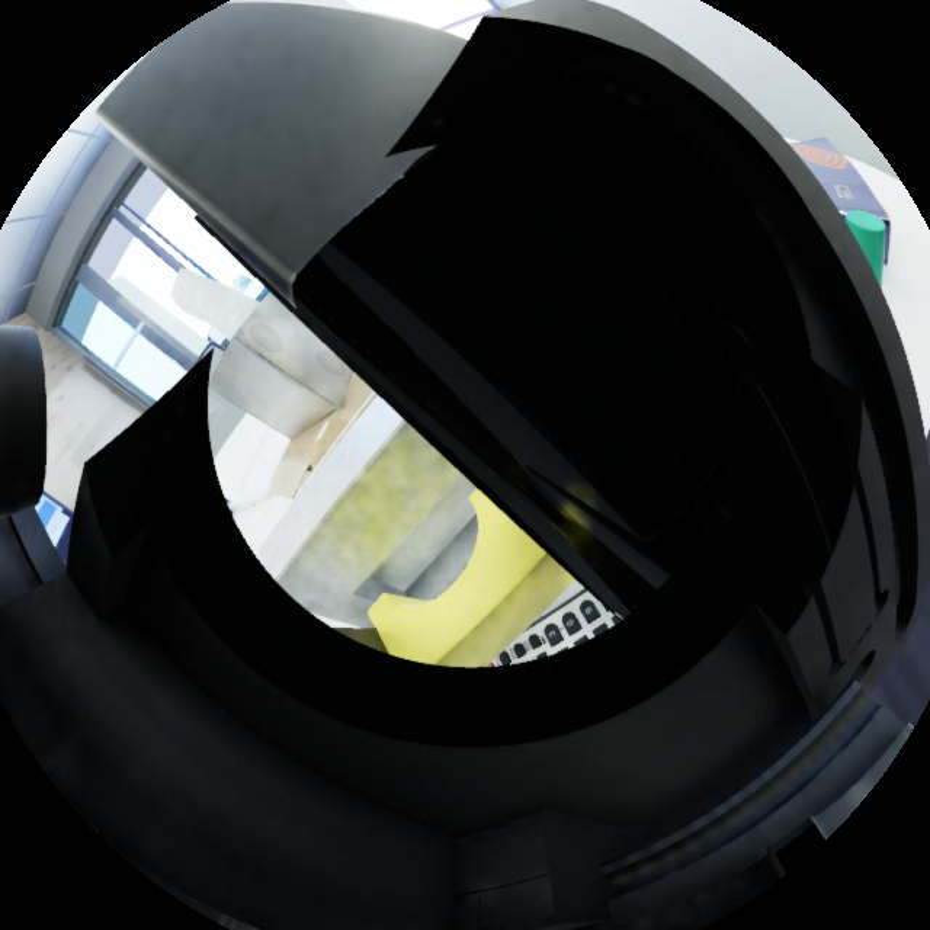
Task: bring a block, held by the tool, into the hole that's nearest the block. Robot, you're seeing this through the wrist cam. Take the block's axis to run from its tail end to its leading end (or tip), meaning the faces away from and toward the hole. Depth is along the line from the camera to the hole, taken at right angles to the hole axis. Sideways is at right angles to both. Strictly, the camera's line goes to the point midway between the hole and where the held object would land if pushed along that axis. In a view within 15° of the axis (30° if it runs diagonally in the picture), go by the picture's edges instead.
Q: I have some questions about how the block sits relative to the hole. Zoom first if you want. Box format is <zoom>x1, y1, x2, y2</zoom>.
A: <zoom>260, 390, 540, 670</zoom>
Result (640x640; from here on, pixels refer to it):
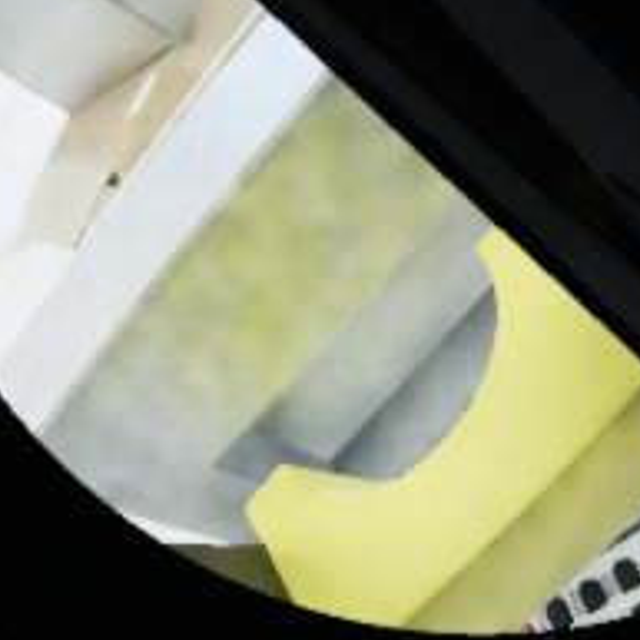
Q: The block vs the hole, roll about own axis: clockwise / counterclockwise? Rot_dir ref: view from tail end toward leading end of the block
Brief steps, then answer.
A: Across its leading end, its midline runs from (316, 516) to (577, 225)
Matched to the hole, that would run from (306, 515) to (584, 230)
So it's rolled about 4° counterclockwise
Final answer: Counterclockwise
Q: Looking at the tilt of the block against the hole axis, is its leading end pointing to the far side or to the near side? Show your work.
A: If it were straight, the block would be seen about 51° from end-on
It's seen about 56° from end-on
Its tail end leans 56 - 51 = 5° to the far side, so its leading end points to the near side
Final answer: Near side
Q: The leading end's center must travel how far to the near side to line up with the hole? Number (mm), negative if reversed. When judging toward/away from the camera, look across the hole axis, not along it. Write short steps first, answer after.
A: Leading end at (438, 383), hole at (419, 355)
Gap along the axis ≈ 6.5 mm
Pushed straight in, it lands at (418, 355)
Its miss has a component of 0.4 px to the near side
Scale that way ≈ 4.55 px/mm
Offset = 0.4 / 4.55 = 0.1 mm
Final answer: -0.1
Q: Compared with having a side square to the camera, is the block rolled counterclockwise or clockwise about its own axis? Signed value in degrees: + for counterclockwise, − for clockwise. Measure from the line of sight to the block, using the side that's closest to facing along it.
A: 22
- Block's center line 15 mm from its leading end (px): (495, 460)
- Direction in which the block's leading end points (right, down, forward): [-0.51, -0.52, 0.69]
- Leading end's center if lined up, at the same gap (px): (439, 383)
